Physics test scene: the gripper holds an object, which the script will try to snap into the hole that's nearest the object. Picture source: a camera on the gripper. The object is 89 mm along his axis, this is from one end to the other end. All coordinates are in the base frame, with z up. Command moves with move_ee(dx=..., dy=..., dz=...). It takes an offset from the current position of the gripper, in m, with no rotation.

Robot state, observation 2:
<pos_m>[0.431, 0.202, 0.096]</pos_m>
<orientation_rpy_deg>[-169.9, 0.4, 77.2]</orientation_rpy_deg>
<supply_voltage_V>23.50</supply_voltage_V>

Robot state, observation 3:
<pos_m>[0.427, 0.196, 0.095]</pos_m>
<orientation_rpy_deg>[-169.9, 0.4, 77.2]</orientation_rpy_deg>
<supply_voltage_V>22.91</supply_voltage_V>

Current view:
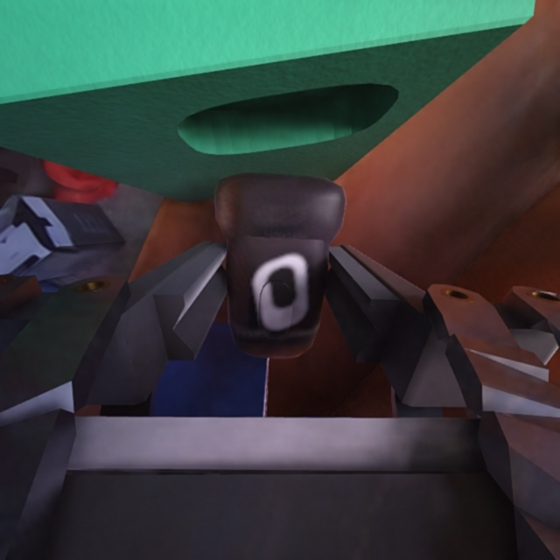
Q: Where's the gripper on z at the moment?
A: 0.095 m
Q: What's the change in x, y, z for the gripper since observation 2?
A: [-0.004, -0.006, -0.001]
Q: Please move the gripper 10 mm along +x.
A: move_ee(dx=0.010, dy=0.000, dz=0.000)
